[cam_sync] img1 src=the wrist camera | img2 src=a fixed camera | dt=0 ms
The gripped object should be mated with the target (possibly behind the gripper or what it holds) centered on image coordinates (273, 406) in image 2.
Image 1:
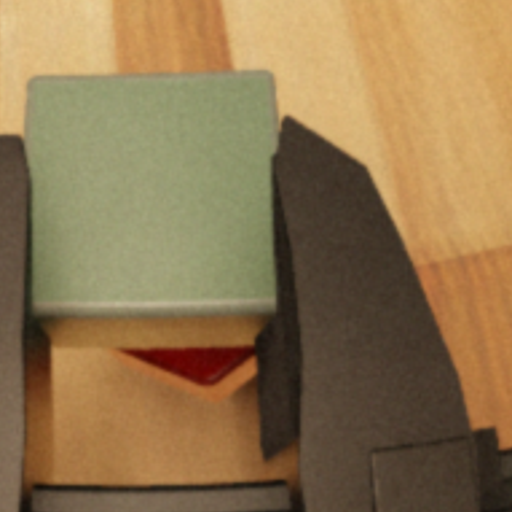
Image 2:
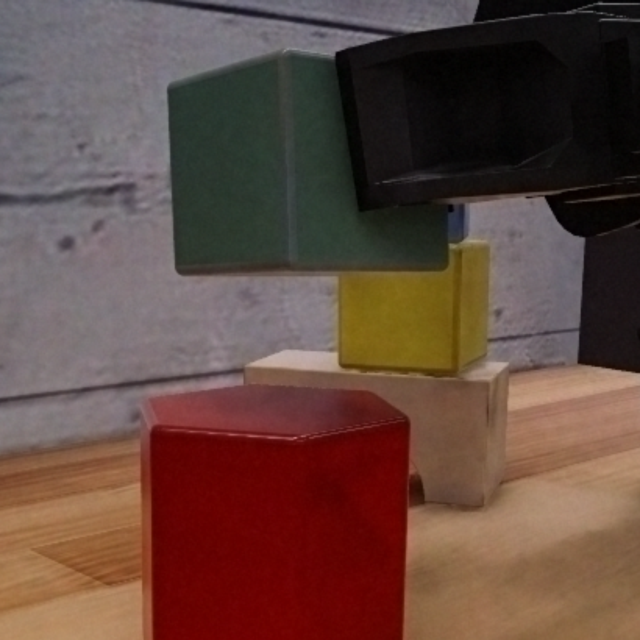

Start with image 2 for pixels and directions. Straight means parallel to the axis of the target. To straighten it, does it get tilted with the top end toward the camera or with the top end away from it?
Top toward
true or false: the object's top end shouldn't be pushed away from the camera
true
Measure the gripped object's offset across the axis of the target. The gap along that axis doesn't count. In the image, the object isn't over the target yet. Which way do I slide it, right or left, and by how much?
Left, 5.4 mm
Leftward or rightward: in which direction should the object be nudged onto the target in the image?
Leftward
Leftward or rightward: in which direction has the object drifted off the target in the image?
Rightward
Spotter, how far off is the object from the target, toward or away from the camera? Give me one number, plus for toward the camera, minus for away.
+1.0 mm
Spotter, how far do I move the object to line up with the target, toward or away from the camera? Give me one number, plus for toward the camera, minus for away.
-1.0 mm
